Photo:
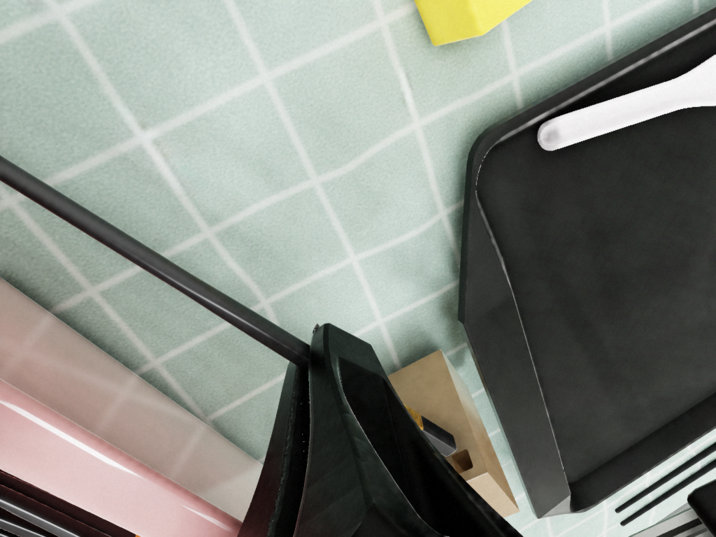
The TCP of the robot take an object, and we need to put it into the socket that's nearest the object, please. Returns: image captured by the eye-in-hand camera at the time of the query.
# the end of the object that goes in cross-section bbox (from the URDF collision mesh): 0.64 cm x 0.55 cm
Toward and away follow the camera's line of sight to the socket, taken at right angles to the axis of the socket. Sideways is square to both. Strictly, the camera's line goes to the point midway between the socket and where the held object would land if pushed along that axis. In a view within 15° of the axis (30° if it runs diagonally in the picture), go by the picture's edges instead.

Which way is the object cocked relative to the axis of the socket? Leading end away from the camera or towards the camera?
Towards

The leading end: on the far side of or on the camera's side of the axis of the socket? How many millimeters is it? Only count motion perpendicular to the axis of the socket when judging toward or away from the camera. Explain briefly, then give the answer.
Leading end at (450, 446), socket at (462, 461)
Gap along the axis ≈ 9.9 mm
Pushed straight in, it lands at (461, 459)
Its miss has a component of 1.7 px away from the camera
Scale that way ≈ 2.53 px/mm
Offset = 1.7 / 2.53 = 0.7 mm
Answer: Far side, 0.7 mm

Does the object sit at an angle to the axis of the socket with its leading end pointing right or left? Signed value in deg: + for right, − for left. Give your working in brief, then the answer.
Leading end at (450, 446)
50 mm back along its center line: (346, 382)
If it were straight, that would be at (380, 365)
The difference has a component of 37.4 px left
At about 3.28 px/mm, that's 37.4 / 3.28 = 11.4 mm
Its back end leans asin(11.4 / 50) = 13° that way, so its leading end points right
Answer: 13
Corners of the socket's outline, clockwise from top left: (451, 455), (467, 448), (473, 467), (457, 474)
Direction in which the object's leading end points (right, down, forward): [0.74, 0.57, 0.37]
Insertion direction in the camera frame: [0.53, 0.70, 0.48]
